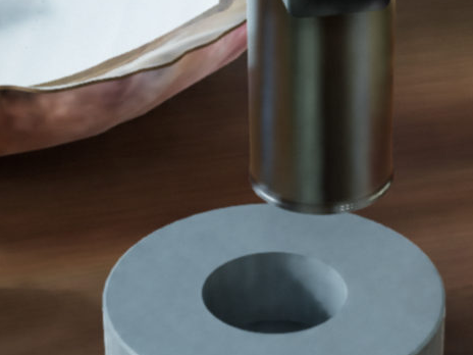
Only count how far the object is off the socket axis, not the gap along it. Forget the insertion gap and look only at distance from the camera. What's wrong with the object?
Too far from the camera.
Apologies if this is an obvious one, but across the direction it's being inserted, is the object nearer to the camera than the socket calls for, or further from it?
further
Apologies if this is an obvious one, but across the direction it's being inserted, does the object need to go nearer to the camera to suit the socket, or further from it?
nearer
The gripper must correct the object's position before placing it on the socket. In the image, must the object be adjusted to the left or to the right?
To the left
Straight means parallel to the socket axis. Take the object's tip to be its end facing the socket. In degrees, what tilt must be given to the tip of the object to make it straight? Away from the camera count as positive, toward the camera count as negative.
-2°
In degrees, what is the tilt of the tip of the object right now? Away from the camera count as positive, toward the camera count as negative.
+2°
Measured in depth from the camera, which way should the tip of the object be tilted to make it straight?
Toward the camera
